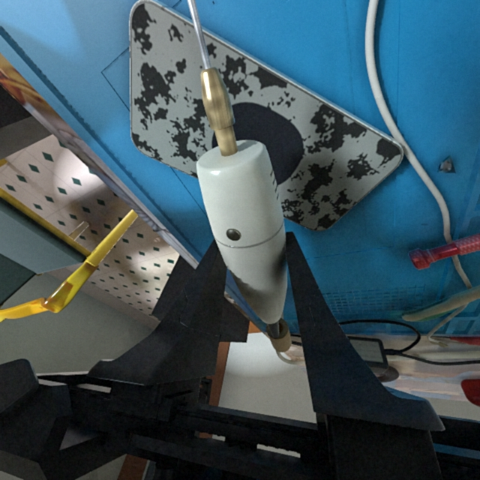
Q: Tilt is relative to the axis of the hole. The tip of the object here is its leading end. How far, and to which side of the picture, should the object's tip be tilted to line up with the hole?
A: 2° to the right
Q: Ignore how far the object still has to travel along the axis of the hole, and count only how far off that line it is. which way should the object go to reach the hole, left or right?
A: right
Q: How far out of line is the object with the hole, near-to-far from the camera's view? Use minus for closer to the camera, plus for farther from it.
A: -7 mm
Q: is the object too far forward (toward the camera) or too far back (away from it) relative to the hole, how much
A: too far forward, 7 mm
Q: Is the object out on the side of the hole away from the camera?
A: No
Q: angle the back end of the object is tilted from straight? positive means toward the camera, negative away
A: -2°
